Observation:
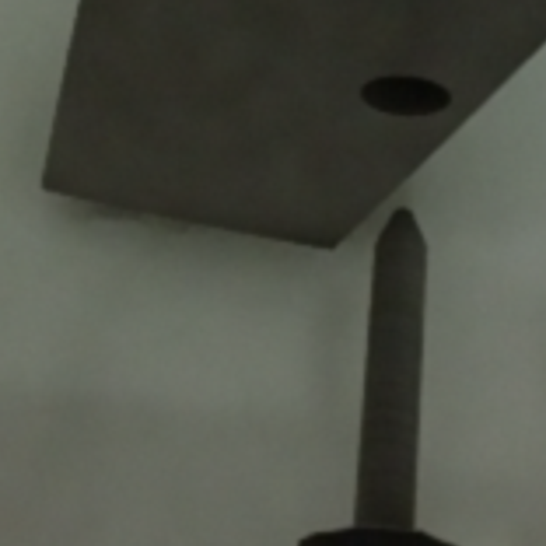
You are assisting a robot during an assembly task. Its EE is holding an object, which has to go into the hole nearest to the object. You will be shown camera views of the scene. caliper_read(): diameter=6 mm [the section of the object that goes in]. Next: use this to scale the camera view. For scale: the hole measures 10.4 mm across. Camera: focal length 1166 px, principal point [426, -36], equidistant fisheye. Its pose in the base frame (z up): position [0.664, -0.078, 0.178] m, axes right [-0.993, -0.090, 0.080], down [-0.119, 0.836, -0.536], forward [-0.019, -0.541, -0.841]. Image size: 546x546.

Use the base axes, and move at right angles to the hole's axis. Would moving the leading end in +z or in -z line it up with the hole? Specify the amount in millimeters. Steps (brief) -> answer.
Move right ≈ -0.7 mm, along [-1.00, -0.03, 0.03]
Move away from the camera ≈ -4.8 mm, along [-0.03, 0.00, -1.00]
z: -0.7 × 0.03 + -4.8 × -1.0 = 4.8 mm
Final answer: 4.8 mm +z
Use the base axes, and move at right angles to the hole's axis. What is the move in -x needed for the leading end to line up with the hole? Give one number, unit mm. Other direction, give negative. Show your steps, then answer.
Move right ≈ -0.7 mm, along [-1.00, -0.03, 0.03]
Move away from the camera ≈ -4.8 mm, along [-0.03, 0.00, -1.00]
x: -0.7 × -1.0 + -4.8 × -0.03 = 0.8 mm
Final answer: -0.8
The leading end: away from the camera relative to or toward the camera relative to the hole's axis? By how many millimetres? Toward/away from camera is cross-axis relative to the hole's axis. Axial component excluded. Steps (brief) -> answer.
Leading end at [403, 211], hole at [405, 96]
Gap along the axis ≈ 12.2 mm
Pushed straight in, it lands at [410, 114]
Its miss has a component of 18.0 px away from the camera
Scale that way ≈ 3.73 px/mm
Offset = 18.0 / 3.73 = 4.8 mm
Final answer: 4.8 mm away
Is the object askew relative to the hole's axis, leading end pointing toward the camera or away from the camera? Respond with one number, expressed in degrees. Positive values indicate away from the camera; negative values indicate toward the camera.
14
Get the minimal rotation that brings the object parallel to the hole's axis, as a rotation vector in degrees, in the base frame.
[-14, 0, 0]
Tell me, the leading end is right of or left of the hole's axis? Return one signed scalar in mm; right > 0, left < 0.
0.7
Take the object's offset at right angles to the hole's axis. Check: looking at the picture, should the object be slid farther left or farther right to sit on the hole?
Farther left
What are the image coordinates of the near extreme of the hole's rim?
[407, 75]
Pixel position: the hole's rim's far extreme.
[404, 115]
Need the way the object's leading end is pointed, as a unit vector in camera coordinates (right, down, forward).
[0.04, -0.69, 0.72]
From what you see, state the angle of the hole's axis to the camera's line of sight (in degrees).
64
